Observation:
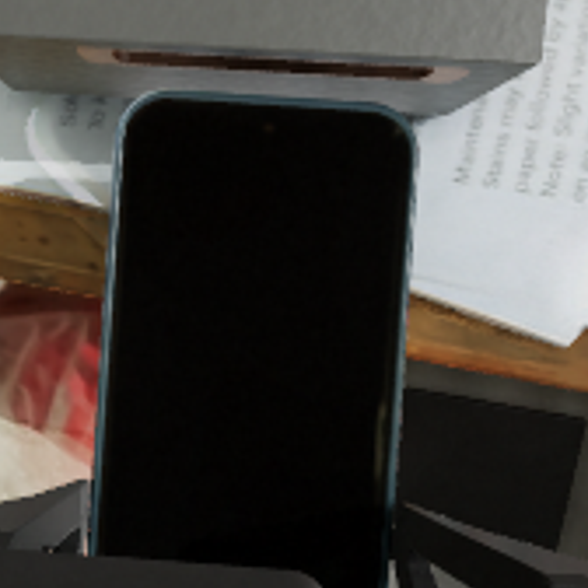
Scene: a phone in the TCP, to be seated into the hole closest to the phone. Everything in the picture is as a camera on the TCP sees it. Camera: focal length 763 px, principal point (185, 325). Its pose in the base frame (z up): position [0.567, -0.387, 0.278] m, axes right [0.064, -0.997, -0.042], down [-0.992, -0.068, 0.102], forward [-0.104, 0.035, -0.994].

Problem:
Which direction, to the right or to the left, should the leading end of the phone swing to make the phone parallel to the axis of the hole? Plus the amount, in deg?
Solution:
0°

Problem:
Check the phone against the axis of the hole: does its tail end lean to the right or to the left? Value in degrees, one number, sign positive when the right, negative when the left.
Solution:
0

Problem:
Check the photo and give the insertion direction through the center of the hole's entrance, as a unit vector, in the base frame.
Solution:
[1.00, 0.00, 0.00]

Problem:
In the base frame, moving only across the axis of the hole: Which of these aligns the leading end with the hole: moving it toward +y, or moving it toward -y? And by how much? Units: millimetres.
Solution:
0.1 mm +y

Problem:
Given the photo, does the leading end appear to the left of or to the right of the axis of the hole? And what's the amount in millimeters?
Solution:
0.1 mm right

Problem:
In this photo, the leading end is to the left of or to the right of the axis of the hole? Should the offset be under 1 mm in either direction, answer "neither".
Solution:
neither

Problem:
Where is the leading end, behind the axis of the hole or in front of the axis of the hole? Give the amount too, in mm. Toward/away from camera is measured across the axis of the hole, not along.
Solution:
Can't tell exactly from this view: probably between 11.0 mm in front and 5.0 mm behind. I'd look again from closer, or from another side.

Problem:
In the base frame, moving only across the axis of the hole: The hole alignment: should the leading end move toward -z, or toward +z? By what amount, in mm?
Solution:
Unclear from this view: somewhere between 3.0 mm -z and 13.0 mm +z. I'd look again from closer, or from another side.

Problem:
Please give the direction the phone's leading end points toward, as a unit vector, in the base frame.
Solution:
[1.00, 0.00, -0.09]

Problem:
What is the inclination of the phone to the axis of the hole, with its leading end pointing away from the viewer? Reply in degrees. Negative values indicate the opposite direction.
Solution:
+5
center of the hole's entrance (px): (270, 65)
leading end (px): (268, 98)
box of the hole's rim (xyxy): [113, 50, 431, 79]
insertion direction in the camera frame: [0.06, -0.99, -0.10]
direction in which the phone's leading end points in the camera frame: [0.07, -1.00, -0.01]
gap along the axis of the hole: 8.6 mm
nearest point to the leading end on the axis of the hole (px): (267, 98)
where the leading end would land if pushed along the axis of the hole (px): (270, 65)
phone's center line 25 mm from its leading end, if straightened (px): (261, 192)
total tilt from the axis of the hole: 5°
